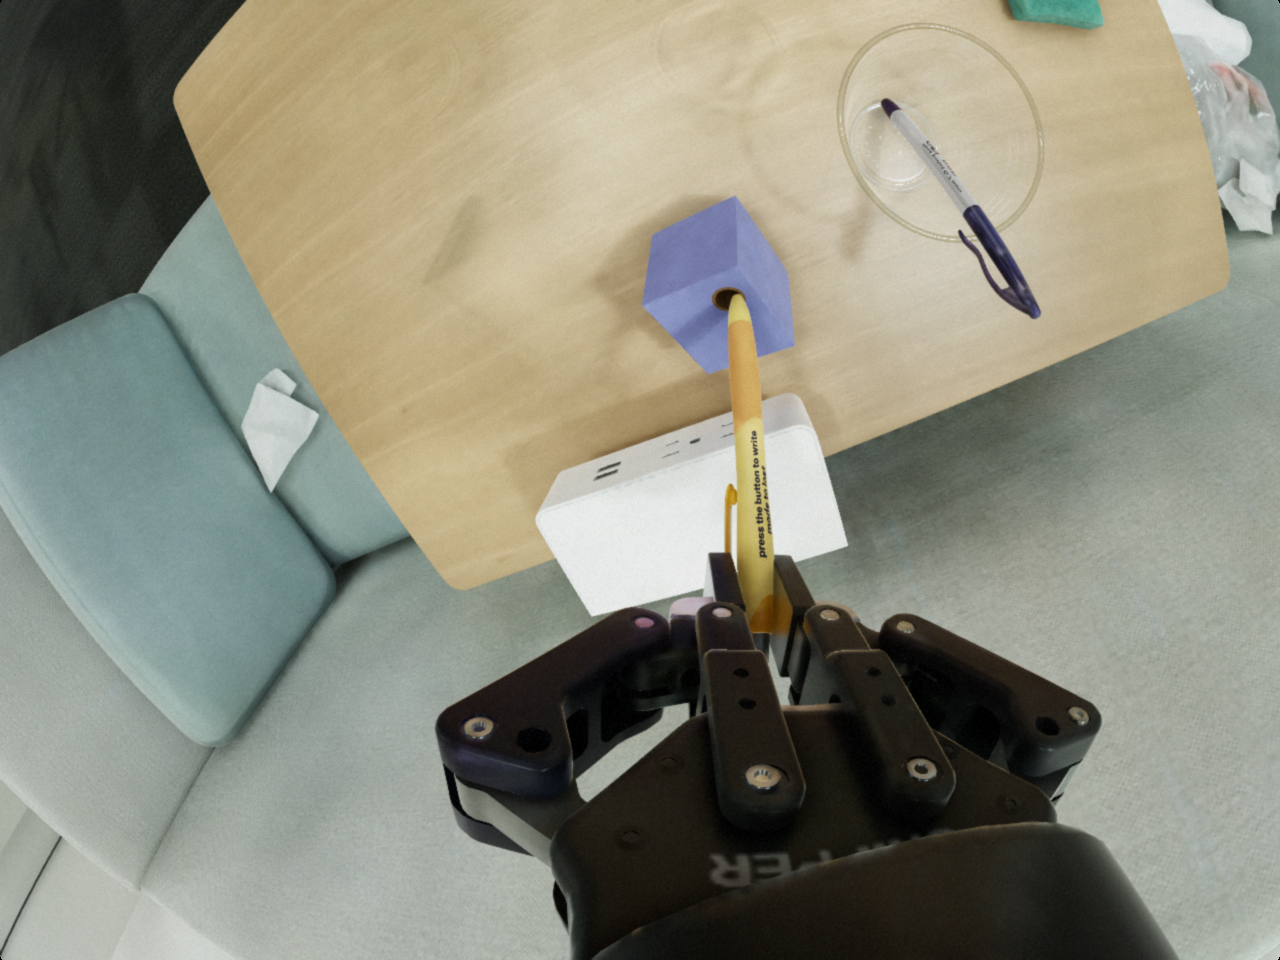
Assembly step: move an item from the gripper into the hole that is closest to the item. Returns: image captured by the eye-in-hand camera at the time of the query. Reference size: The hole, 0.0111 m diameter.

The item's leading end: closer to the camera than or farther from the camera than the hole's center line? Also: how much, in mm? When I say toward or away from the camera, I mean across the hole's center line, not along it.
2.9 mm closer
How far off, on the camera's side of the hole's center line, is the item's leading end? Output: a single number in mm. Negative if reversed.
2.9
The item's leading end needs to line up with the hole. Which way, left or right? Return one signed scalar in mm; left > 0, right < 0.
3.4
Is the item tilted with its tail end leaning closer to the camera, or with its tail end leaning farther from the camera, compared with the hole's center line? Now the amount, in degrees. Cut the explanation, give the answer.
3° farther
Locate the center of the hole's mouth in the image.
(728, 299)
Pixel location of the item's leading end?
(737, 297)
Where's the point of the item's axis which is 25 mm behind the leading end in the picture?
(741, 345)
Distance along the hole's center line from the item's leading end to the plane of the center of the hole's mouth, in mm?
1.5 mm
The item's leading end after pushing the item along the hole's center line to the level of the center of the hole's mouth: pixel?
(737, 294)
